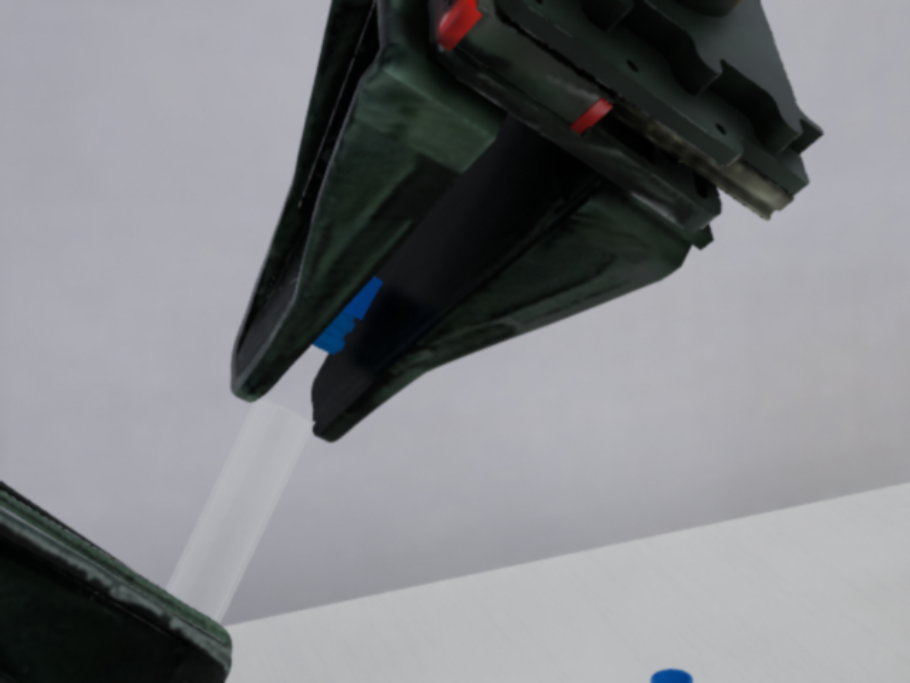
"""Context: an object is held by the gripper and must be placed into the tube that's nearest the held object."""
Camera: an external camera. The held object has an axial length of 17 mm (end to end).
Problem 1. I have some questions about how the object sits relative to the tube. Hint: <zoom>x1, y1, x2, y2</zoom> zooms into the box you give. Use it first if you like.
<zoom>230, 270, 380, 420</zoom>
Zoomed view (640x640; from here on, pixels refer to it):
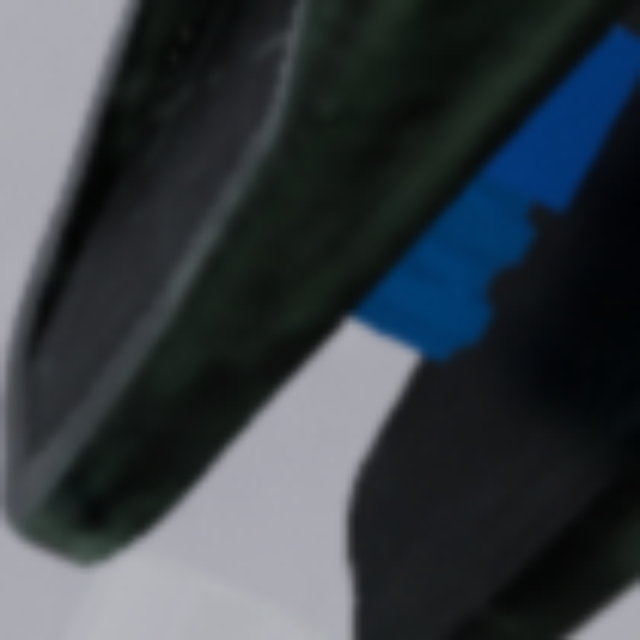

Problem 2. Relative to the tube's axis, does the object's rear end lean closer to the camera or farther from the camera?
Closer

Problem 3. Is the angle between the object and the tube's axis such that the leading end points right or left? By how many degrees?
3° left

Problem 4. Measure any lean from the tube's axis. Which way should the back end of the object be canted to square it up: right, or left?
It should be canted left.
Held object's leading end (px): [351, 313]
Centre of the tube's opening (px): [239, 593]
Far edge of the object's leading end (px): [355, 307]
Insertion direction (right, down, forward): [-0.42, 0.90, -0.11]
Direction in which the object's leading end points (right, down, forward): [-0.47, 0.88, 0.01]
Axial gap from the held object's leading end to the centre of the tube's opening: 13.4 mm
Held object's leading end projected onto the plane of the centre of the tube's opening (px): [222, 586]
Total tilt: 8°
